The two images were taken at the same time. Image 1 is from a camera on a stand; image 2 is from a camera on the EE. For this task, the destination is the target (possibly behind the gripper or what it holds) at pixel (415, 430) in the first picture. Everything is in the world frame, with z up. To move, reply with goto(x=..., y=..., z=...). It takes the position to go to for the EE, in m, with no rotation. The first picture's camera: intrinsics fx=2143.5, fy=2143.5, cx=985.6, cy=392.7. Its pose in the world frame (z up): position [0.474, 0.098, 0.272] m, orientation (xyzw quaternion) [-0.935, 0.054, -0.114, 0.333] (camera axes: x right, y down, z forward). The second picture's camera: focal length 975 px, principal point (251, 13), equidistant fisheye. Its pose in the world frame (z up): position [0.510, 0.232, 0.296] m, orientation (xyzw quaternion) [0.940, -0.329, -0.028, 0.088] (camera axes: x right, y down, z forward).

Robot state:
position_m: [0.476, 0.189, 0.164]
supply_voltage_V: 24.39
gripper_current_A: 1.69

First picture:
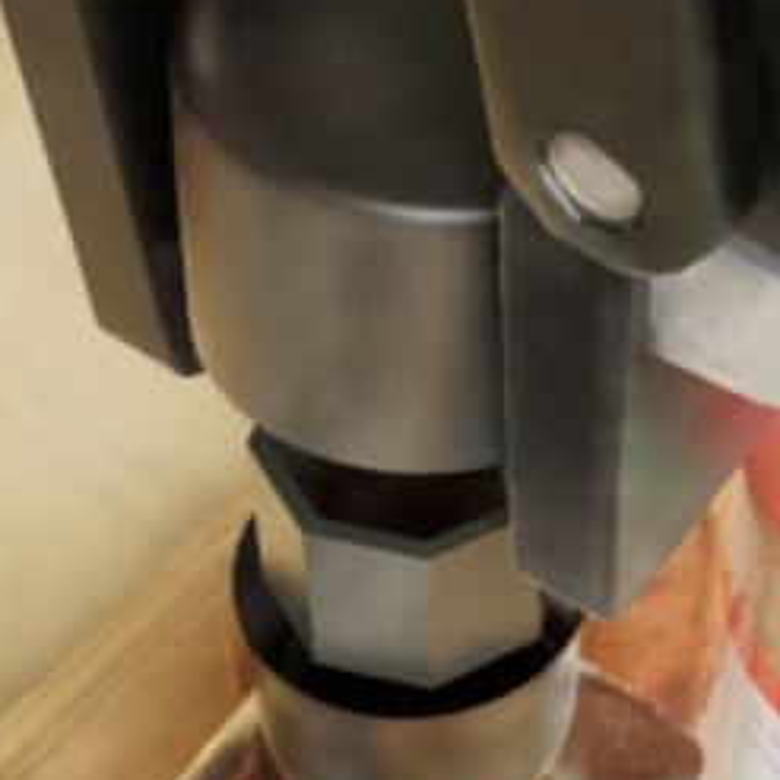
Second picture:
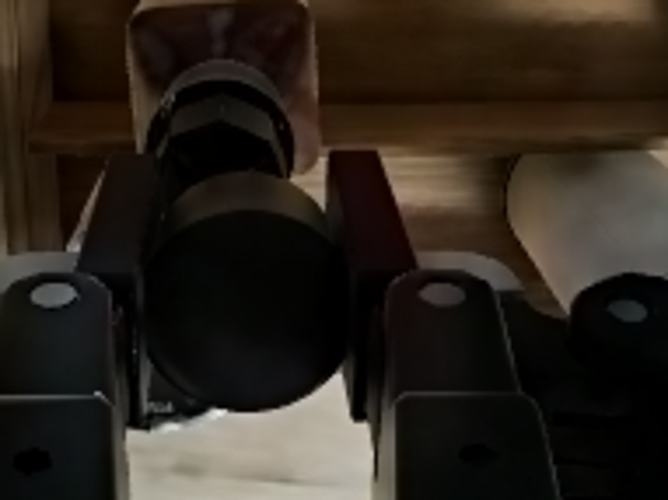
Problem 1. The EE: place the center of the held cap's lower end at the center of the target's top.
goto(x=0.475, y=0.195, z=0.145)
